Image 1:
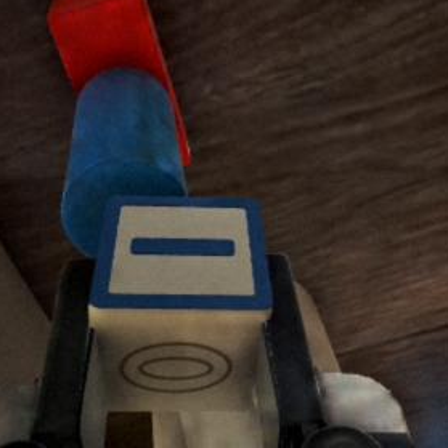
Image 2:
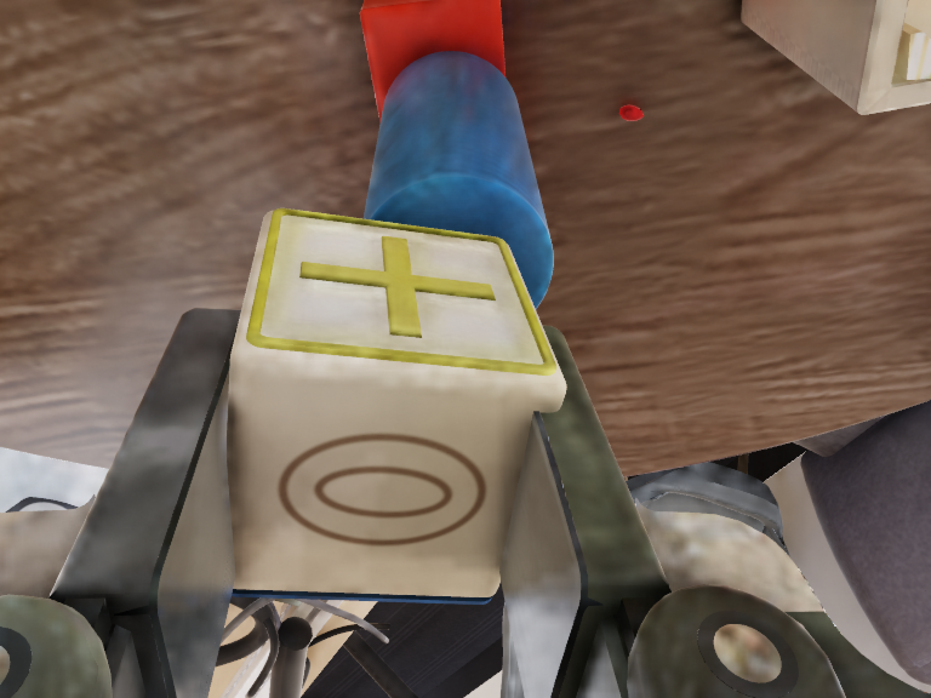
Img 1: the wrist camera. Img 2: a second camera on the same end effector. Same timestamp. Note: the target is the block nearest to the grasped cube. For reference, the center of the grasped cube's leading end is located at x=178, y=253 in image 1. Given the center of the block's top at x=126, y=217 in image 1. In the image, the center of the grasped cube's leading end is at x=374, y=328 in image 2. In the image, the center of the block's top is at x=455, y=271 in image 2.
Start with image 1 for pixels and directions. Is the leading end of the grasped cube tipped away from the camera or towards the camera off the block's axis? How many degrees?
Towards, 7 degrees

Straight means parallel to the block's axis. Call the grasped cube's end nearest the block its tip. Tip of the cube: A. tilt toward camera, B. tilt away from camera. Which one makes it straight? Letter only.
B

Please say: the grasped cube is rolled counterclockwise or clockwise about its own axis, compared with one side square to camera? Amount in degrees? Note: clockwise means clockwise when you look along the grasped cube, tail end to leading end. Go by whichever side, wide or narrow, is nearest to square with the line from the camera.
Clockwise, 4 degrees
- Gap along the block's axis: 15.4 mm

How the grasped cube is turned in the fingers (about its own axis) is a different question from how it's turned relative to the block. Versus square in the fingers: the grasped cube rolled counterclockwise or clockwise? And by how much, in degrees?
Clockwise, 5 degrees
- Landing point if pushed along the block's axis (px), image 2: x=382, y=264

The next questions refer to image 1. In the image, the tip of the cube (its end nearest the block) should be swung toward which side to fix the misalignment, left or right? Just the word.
left

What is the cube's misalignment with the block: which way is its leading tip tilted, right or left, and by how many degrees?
Right, 4 degrees
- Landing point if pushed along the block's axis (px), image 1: x=173, y=213
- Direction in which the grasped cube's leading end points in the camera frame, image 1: [-0.04, -0.64, 0.77]
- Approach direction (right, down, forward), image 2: [-0.03, -0.62, 0.78]

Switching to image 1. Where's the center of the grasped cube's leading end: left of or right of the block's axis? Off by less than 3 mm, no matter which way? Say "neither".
Right

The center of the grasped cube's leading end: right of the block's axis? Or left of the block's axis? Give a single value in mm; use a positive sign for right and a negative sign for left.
10.9
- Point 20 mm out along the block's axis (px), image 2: x=458, y=357
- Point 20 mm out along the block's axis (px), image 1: x=126, y=270
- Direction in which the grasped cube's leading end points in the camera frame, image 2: [-0.11, -0.53, 0.84]
